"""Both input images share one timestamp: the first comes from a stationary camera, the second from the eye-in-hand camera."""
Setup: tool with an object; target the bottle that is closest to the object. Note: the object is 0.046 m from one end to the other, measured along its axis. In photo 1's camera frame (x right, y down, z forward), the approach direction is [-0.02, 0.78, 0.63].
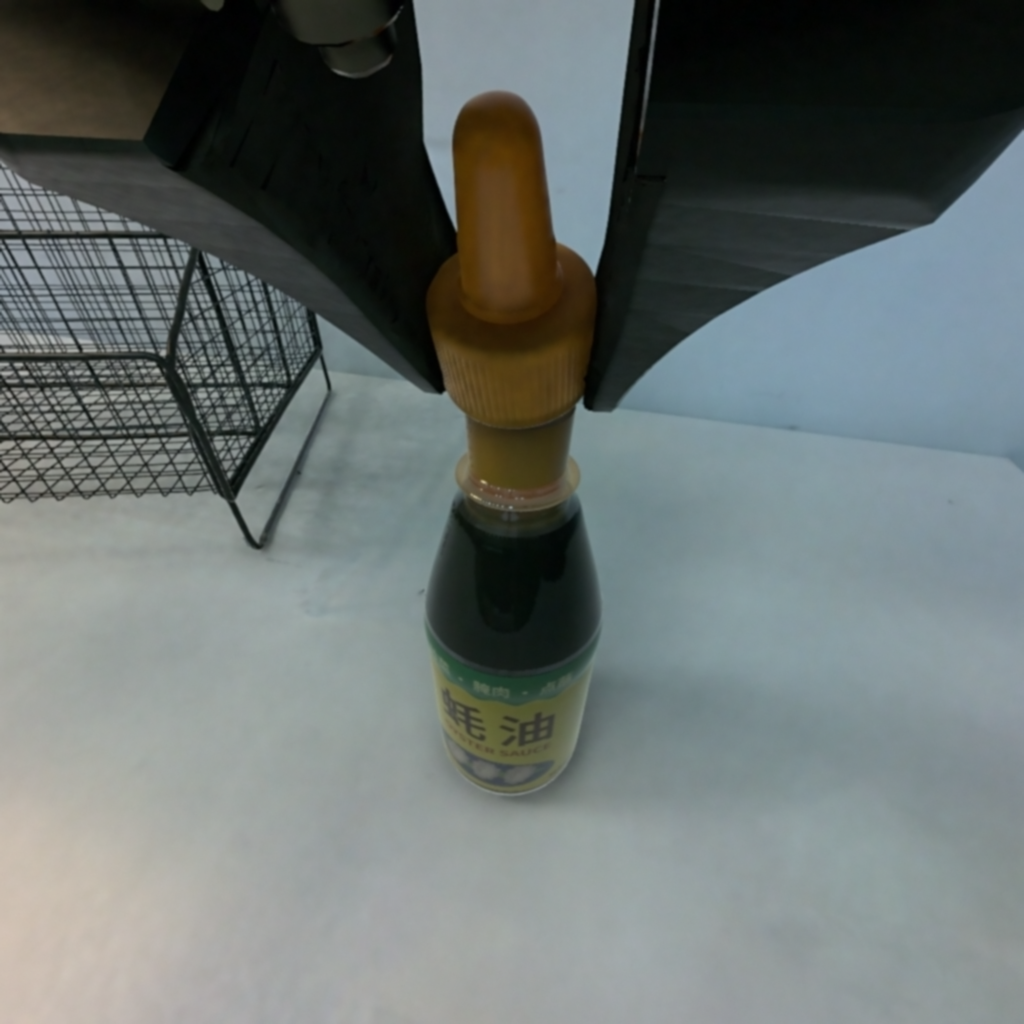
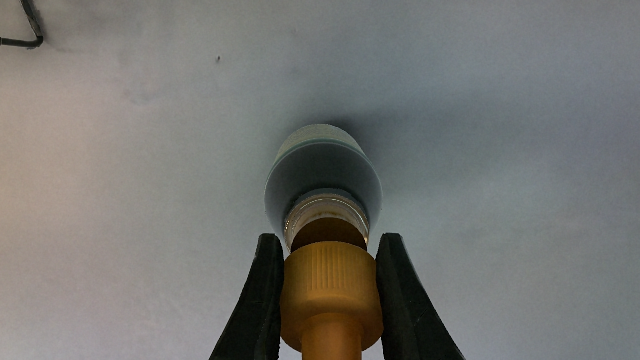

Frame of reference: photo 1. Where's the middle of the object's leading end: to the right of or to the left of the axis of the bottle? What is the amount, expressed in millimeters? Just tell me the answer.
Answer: left, 1 mm

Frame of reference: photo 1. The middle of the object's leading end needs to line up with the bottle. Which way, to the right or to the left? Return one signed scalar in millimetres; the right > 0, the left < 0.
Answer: 1
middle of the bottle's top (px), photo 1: (519,402)
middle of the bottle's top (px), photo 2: (328,254)
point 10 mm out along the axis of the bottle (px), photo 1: (521,359)
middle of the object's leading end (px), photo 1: (517,368)
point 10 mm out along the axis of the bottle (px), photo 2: (330,266)
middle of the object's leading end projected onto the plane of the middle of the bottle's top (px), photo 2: (328,263)
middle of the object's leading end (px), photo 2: (329,275)

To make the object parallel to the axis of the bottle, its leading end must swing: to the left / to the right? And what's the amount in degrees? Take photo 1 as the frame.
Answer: left, 5 degrees
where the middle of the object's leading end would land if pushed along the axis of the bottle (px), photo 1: (516,409)

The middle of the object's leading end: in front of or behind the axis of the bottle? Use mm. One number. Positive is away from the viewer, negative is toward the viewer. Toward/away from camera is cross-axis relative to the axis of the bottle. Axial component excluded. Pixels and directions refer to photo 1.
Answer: -3
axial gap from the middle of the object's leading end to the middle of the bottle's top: 9 mm

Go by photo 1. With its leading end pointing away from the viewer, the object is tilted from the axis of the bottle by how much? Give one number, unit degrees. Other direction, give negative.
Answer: 25

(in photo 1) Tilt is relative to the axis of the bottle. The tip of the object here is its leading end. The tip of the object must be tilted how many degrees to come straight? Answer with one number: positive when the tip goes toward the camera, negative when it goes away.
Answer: +25°
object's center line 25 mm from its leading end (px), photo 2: (331,348)

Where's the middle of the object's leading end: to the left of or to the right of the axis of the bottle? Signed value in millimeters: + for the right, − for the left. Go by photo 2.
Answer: 0
